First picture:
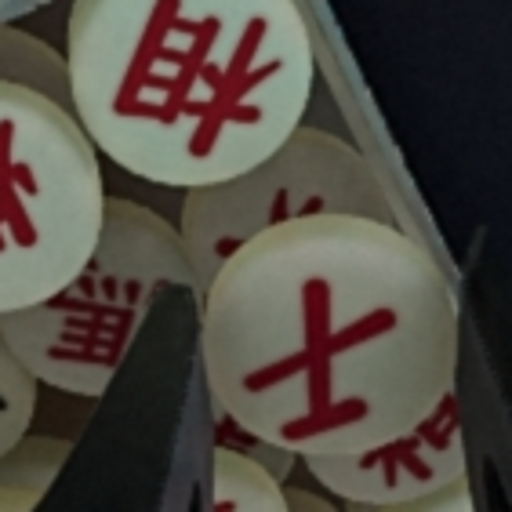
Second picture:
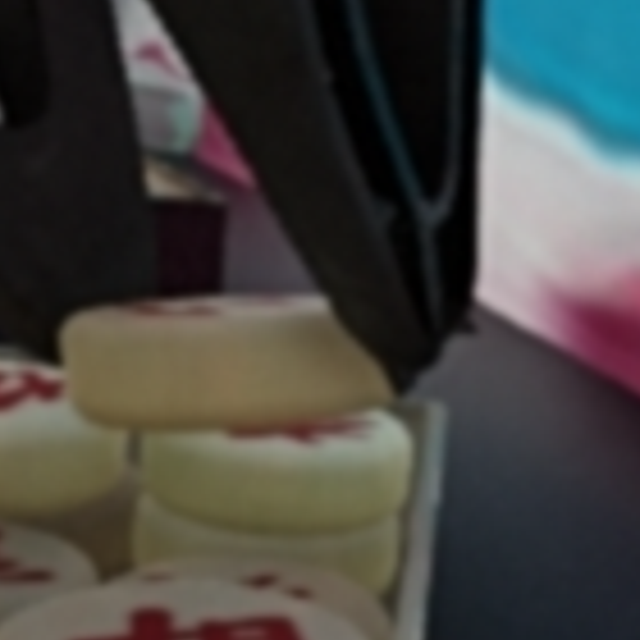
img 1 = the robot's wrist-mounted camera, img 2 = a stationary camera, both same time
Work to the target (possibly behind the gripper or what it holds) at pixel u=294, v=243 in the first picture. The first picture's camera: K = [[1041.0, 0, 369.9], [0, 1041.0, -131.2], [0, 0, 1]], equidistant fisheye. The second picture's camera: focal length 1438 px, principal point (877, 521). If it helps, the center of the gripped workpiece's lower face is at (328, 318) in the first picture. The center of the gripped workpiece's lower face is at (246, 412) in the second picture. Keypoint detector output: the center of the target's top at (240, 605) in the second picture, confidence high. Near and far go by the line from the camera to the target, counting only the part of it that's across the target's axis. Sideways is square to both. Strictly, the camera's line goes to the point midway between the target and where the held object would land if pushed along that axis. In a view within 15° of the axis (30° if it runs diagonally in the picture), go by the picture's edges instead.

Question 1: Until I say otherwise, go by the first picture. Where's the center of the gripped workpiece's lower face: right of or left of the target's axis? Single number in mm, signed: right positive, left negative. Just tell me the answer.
-0.5

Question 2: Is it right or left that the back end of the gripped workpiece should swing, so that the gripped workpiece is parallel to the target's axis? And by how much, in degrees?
Right, 11 degrees

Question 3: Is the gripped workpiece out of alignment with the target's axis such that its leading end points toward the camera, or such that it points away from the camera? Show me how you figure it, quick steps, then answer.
Leading end at (328, 318)
10 mm back along its center line: (331, 363)
If it were straight, that would be at (353, 365)
The difference has a component of 10.6 px toward the camera
At about 7.9 px/mm, that's 10.6 / 7.9 = 1.3 mm
Its back end leans asin(1.3 / 10) = 7° that way, so its leading end points away from the camera
So: Away
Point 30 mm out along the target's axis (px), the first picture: (360, 367)
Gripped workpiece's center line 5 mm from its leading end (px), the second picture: (239, 354)
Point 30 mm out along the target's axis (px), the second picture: (262, 282)
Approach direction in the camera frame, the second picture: [-0.20, 0.93, 0.31]
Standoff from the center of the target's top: 18.6 mm
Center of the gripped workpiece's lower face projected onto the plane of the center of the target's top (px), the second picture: (233, 607)
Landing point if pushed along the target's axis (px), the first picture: (292, 247)
